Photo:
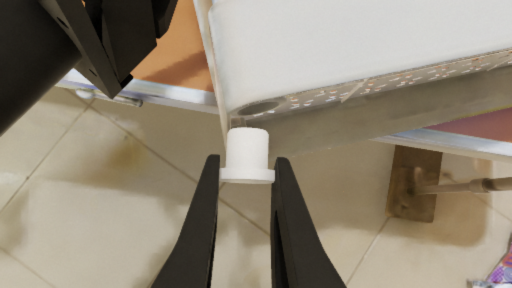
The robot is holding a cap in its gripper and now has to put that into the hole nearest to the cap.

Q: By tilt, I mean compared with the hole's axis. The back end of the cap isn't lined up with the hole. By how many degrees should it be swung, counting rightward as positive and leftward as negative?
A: +15°
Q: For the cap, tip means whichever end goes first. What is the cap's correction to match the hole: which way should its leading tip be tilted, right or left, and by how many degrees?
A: Left, 15 degrees
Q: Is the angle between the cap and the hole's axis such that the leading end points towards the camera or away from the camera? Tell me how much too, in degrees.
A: Away, 2°
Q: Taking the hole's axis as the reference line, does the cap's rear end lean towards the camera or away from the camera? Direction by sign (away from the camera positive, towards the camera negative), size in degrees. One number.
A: -2
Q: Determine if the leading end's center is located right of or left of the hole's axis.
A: Left
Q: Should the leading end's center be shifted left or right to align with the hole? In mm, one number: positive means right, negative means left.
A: 4.7
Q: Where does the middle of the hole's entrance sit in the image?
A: (258, 108)
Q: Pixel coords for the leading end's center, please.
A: (248, 131)
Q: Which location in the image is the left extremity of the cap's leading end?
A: (227, 130)
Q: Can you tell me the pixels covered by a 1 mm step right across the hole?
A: 3.1
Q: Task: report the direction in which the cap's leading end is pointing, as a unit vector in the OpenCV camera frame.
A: [0.04, -0.99, 0.15]
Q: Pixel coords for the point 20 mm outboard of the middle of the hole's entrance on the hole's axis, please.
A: (272, 169)
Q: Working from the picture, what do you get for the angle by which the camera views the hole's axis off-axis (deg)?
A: 78°
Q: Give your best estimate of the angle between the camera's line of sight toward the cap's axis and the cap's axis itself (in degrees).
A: 79°
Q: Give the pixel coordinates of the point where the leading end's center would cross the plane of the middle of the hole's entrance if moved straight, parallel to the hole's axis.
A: (243, 111)
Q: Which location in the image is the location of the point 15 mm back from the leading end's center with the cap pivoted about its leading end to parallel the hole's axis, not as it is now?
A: (258, 177)
